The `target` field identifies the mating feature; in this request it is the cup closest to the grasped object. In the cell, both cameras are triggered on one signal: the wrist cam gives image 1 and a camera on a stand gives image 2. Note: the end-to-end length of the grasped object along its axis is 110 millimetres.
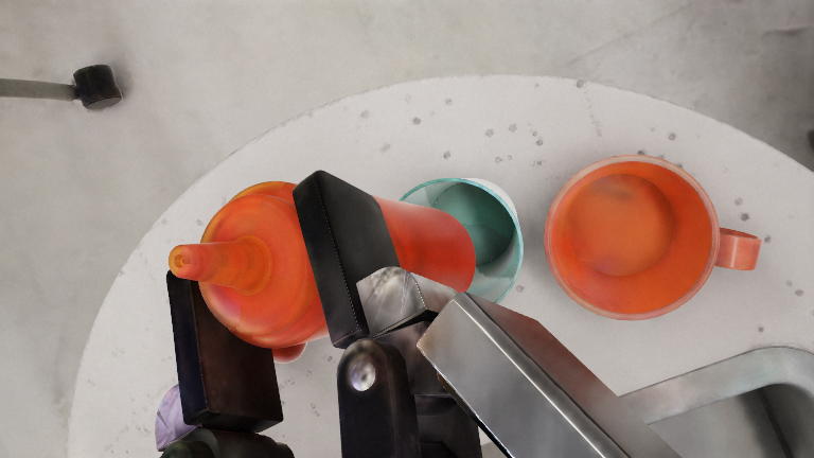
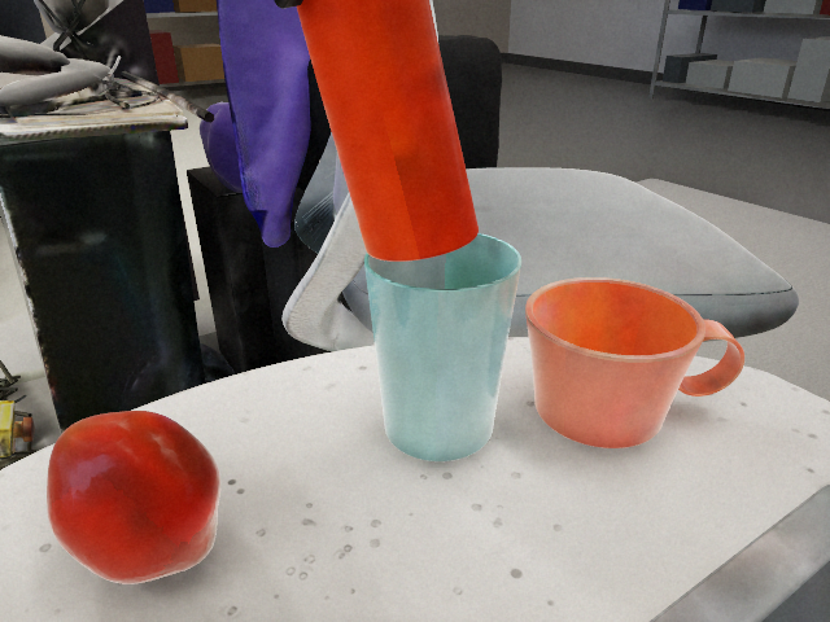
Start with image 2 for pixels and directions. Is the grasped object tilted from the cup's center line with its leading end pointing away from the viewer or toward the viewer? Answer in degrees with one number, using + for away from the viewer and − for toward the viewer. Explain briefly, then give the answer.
If it were straight, the grasped object would be seen about 68° from end-on
It's seen about 73° from end-on
Its back end leans 73 - 68 = 5° away from the viewer, so its leading end points toward the viewer
=> -5
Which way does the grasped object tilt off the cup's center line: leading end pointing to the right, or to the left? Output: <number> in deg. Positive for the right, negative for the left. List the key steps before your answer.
Leading end at [422, 242]
50 mm back along its center line: [390, 64]
If it were straight, that would be at [422, 62]
The difference has a component of 33.1 px to the left
At about 3.81 px/mm, that's 33.1 / 3.81 = 8.7 mm
Its back end leans asin(8.7 / 50) = 10° that way, so its leading end points to the right
=> +10
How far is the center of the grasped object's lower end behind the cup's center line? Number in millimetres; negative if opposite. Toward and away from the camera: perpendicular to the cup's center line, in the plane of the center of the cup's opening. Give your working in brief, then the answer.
Image 2: leading end at [422, 242], cup at [442, 257]
Image 1: leading end at [426, 260], cup at [449, 250]
Let g be the gap along the axis, d the offset away from image 2's camera, and s the offset to the right in image 2
s ≈ -6.2 mm
In image 2 it looks 4.3 mm out along the axis: 0.92 g + 0.39 d + 0.01 s = 4.3
In image 1 it looks 7.4 mm out along the axis: 0.22 g - 0.83 d - 0.51 s = 7.4
Solving: g = 6.2 mm, d = -3.5 mm
=> -3.5
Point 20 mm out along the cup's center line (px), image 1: [439, 261]
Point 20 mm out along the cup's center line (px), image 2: [443, 193]
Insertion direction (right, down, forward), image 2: [0.01, 0.88, 0.47]
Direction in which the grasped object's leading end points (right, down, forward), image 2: [0.18, 0.90, 0.39]
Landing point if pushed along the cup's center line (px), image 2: [422, 261]
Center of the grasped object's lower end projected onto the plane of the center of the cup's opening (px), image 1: [429, 256]
